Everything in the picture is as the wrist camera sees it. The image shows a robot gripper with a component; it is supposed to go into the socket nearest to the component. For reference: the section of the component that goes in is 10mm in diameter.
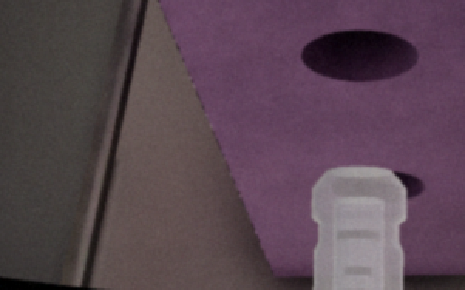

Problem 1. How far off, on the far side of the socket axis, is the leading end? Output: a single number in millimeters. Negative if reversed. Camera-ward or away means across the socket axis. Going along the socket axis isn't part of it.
6.3
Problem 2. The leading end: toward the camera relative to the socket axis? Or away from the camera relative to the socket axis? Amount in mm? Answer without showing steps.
Away, 6.3 mm
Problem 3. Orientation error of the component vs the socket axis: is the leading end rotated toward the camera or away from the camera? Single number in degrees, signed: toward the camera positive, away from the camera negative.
11
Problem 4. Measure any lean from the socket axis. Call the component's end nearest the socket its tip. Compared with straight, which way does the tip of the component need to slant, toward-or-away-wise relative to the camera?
Away from the camera
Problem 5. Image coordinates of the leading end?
(359,172)
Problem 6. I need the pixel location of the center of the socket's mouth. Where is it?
(359,56)
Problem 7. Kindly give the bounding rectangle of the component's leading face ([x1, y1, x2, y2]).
[314, 164, 404, 179]
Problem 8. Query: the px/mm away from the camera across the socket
4.2
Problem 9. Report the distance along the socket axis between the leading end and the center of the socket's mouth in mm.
10.5 mm
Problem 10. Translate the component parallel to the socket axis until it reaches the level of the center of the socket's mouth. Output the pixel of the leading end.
(360,82)
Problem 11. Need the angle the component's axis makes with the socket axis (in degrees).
11 degrees
